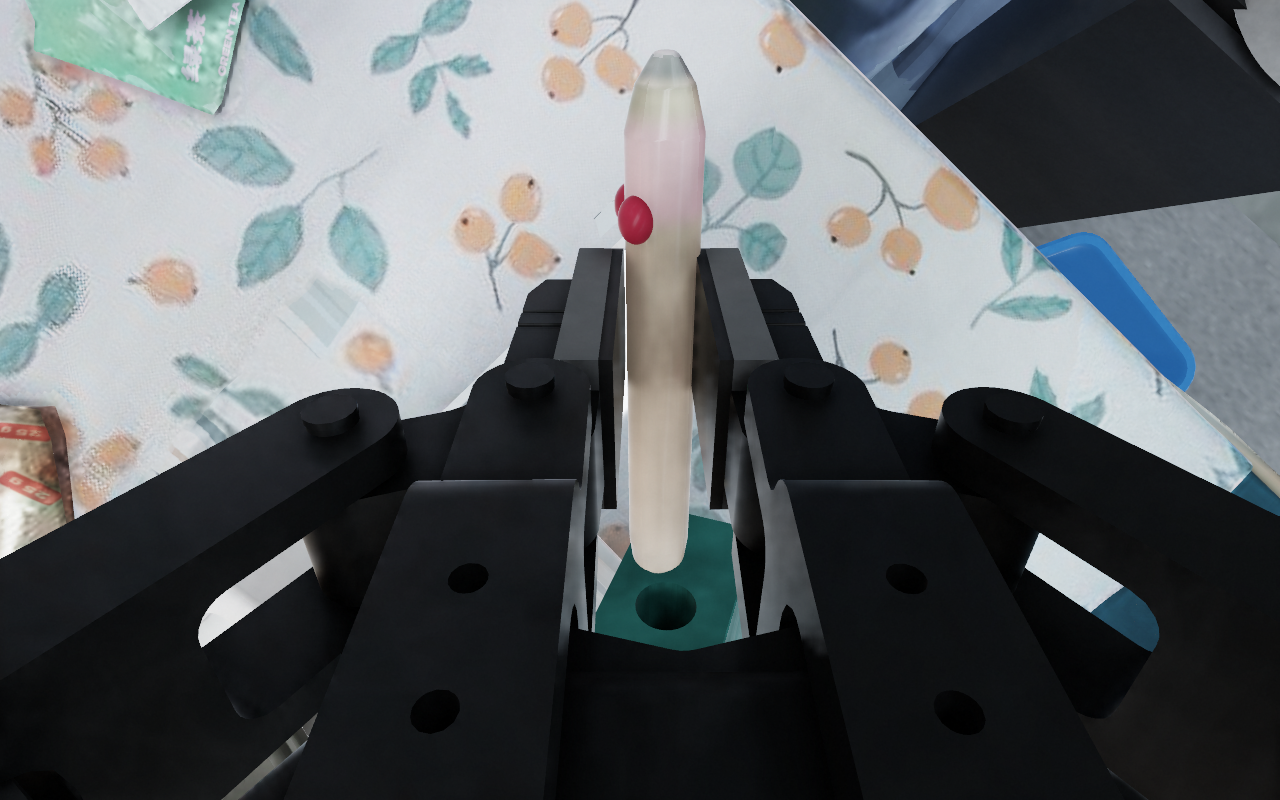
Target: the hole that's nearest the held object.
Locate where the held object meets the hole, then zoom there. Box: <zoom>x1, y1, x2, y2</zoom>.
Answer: <zoom>520, 360, 850, 690</zoom>
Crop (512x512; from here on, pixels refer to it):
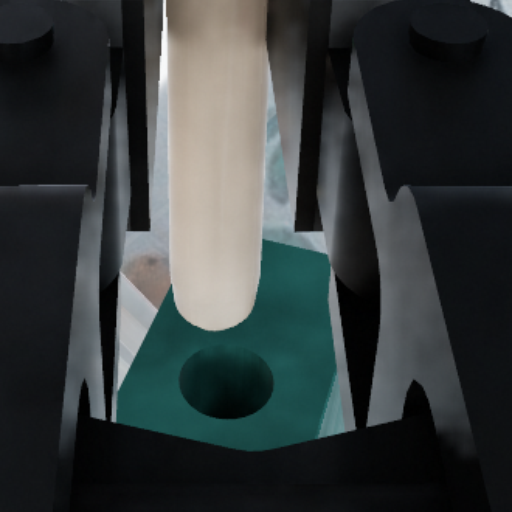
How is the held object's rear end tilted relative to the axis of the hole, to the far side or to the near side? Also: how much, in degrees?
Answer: far side, 0.2°
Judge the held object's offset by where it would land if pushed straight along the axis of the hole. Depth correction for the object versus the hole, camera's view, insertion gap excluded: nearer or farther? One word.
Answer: nearer
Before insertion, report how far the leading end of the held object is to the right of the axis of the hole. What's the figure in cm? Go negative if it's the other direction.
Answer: -0.18
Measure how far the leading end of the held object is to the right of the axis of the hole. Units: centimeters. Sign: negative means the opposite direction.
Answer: -0.18
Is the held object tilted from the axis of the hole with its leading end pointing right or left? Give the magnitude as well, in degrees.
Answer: right, 0.6°
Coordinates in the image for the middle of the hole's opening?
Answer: [226, 380]
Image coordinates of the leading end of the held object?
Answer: [214, 317]
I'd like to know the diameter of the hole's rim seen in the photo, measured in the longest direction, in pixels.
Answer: 95 px
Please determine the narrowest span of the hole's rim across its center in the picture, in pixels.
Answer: 74 px
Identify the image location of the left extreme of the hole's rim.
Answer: [178, 378]
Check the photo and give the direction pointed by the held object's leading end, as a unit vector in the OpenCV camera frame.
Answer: [0.00, 0.84, 0.54]
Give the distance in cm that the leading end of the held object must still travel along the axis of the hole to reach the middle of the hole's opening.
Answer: 1.01 cm
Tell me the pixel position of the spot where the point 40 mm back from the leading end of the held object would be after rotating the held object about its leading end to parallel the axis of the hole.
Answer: [222, 52]
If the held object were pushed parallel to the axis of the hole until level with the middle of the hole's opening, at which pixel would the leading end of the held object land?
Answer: [212, 371]
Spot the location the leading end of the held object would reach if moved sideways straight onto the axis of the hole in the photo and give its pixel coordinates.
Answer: [228, 326]
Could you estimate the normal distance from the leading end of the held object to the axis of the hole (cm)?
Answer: 0.23 cm
